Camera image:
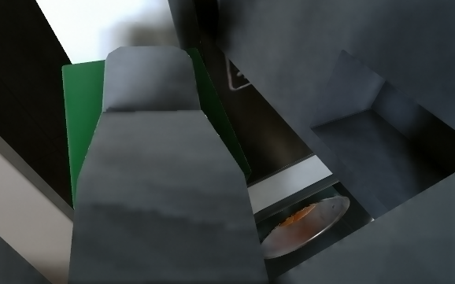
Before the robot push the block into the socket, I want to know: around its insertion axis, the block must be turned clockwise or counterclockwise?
Counterclockwise
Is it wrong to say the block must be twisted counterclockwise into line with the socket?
No
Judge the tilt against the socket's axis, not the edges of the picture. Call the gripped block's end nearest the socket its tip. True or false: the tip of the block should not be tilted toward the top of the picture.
False
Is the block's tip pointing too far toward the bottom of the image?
Yes
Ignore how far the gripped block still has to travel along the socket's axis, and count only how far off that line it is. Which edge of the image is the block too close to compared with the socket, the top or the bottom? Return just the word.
top
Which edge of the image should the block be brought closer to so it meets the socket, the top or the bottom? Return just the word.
bottom
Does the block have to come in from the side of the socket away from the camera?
Yes
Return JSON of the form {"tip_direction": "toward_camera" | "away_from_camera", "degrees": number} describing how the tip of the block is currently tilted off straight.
{"tip_direction": "toward_camera", "degrees": 2}
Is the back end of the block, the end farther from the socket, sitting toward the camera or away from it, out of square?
Away from it
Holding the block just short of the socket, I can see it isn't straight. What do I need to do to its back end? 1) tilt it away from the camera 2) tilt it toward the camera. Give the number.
2
